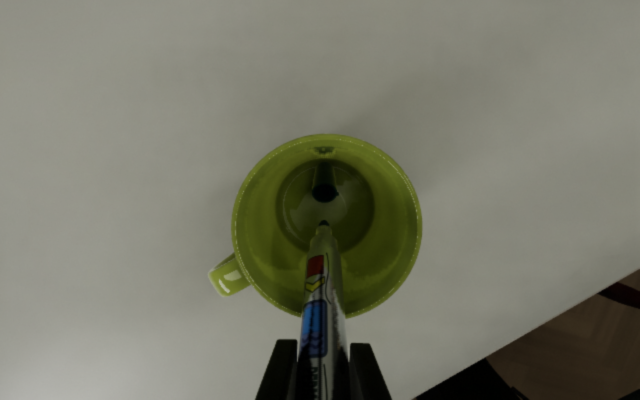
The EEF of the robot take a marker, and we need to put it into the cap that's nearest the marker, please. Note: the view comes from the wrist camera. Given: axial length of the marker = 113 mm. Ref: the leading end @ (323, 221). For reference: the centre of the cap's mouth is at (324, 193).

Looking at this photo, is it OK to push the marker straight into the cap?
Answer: Yes. It's lined up and straight, so push it straight in.
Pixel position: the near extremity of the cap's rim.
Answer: (324, 184)
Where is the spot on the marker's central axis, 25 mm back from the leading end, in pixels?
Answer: (323, 256)
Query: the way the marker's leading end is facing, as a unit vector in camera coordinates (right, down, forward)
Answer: [0.02, -0.64, 0.77]
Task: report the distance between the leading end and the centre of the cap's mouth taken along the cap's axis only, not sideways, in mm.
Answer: 30
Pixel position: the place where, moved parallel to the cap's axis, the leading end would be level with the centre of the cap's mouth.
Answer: (324, 190)
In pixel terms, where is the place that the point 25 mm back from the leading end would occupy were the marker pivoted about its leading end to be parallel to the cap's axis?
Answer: (323, 256)
